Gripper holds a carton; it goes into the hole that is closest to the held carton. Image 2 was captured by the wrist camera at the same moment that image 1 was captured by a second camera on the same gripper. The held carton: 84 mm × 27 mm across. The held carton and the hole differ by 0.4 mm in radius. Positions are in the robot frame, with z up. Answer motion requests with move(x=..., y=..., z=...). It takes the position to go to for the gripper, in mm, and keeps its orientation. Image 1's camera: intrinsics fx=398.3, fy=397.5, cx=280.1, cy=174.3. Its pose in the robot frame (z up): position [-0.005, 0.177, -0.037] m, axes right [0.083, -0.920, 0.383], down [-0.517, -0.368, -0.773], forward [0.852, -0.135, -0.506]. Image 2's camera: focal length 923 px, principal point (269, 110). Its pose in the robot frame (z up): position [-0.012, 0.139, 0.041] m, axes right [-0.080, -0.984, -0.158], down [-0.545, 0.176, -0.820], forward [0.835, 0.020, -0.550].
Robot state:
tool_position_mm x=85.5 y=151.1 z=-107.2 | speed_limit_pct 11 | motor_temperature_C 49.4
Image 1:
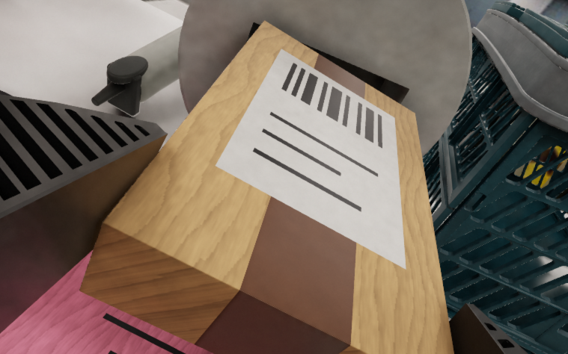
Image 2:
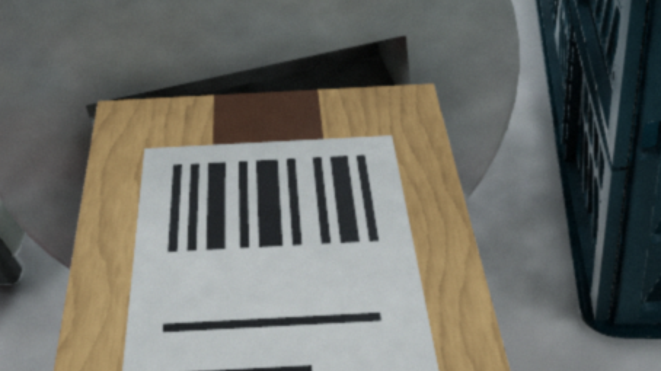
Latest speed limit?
11%
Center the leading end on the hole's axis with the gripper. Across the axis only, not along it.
move(x=85.4, y=153.0, z=-106.8)
